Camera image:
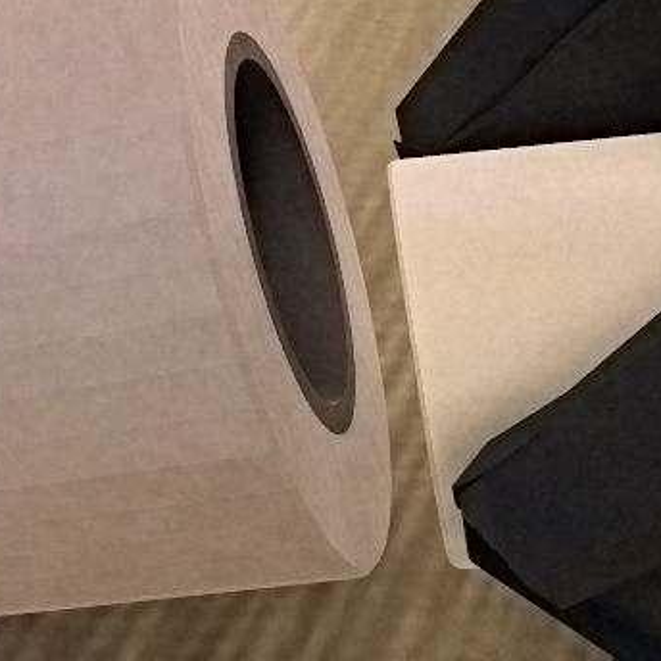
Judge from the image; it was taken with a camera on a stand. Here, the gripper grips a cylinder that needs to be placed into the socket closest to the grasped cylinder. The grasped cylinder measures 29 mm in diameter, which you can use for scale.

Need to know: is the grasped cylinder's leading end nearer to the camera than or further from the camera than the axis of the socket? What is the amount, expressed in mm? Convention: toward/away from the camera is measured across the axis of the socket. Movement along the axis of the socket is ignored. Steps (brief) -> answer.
Leading end at (417, 358), socket at (292, 226)
Gap along the axis ≈ 10.0 mm
Pushed straight in, it lands at (283, 379)
Its miss has a component of 44.8 px nearer to the camera
Scale that way ≈ 2.68 px/mm
Offset = 44.8 / 2.68 = 16.7 mm
So: nearer, 16.7 mm
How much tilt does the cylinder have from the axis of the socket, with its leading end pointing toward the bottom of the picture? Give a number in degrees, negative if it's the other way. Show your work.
Leading end at (417, 358)
10 mm back along its center line: (563, 348)
If it were straight, that would be at (560, 335)
The difference has a component of 14.6 px toward the bottom of the picture
At about 14.78 px/mm, that's 14.6 / 14.78 = 1.0 mm
Its back end leans asin(1.0 / 10) = 6° that way, so its leading end points toward the top of the picture
So: -6
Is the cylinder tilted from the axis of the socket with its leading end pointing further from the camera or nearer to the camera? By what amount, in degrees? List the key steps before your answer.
If it were straight, the cylinder would be seen about 81° from end-on
It's seen about 89° from end-on
Its back end leans 89 - 81 = 8° further from the camera, so its leading end points nearer to the camera
So: nearer, 8°
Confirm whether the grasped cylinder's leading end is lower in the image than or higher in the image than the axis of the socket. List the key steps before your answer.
Leading end at (417, 358), socket at (292, 226)
Gap along the axis ≈ 10.0 mm
Pushed straight in, it lands at (283, 379)
Its miss has a component of 148.5 px toward the bottom of the picture
Scale that way ≈ 12.72 px/mm
Offset = 148.5 / 12.72 = 11.7 mm
So: lower
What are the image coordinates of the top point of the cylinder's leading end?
(386, 161)
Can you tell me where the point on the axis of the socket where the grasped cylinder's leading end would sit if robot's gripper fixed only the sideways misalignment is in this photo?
(409, 203)
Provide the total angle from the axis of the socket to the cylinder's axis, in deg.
9°
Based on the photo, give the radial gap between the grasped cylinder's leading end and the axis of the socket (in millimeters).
20.4 mm
